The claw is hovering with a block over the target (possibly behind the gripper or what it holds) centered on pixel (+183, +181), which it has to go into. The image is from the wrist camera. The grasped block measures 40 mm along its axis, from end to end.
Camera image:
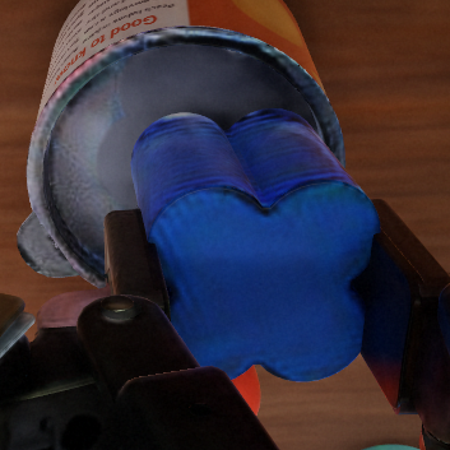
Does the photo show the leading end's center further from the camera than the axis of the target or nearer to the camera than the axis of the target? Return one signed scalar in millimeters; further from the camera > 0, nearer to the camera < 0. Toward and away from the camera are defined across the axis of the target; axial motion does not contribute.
2.4

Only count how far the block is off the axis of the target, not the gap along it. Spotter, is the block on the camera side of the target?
No

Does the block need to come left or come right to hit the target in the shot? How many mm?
Left, 7.4 mm

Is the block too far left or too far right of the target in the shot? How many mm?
Right, 7.4 mm

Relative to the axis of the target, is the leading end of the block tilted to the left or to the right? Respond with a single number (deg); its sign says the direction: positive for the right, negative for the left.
-6

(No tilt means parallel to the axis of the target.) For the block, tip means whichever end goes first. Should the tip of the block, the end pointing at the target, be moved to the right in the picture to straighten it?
Yes

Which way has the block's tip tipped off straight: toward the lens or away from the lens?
Away from the lens, by 6°.

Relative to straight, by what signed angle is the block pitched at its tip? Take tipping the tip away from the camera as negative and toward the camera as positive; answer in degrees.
-6°
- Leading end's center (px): (222, 198)
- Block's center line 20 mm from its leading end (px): (240, 239)
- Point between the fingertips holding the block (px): (239, 253)
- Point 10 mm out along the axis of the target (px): (185, 204)
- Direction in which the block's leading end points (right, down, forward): [0.01, -0.44, 0.90]
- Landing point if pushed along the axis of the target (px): (221, 187)
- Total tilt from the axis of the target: 8°
